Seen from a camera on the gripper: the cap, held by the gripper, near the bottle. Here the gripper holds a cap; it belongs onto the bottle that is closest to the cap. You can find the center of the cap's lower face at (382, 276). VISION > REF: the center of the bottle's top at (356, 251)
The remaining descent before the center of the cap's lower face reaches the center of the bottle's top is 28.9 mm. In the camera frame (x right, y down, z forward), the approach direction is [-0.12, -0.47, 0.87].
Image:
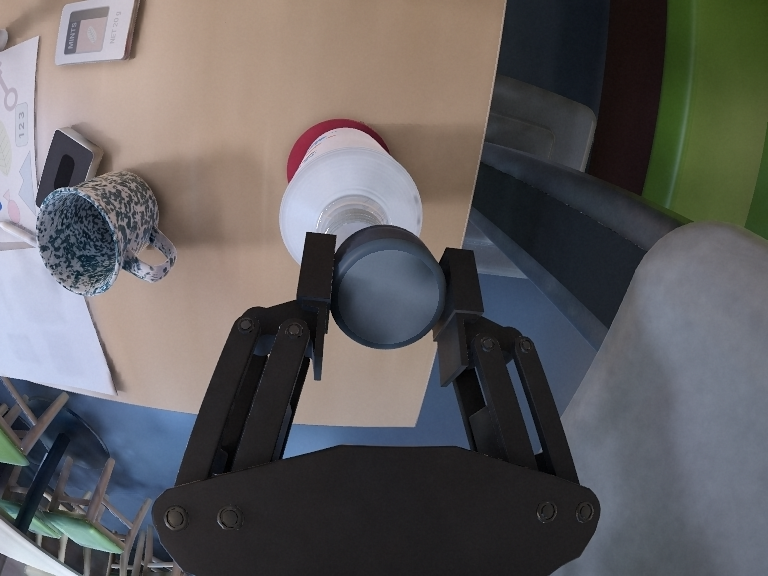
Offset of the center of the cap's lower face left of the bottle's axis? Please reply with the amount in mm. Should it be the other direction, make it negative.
-7
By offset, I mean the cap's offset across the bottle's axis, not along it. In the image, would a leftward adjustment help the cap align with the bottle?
Yes
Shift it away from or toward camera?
Away
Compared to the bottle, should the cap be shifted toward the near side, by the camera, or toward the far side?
Toward the far side, 3 mm.
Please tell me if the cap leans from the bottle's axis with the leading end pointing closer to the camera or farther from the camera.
farther
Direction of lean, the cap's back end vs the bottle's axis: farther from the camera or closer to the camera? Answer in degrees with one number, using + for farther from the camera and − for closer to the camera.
-7
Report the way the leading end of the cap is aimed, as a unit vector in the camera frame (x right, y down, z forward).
[-0.10, -0.36, 0.93]
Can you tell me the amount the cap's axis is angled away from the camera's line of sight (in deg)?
20
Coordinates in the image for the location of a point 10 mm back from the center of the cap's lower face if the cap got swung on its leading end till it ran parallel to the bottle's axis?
(386, 292)
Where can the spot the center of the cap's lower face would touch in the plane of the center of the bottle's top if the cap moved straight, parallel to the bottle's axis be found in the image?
(372, 240)
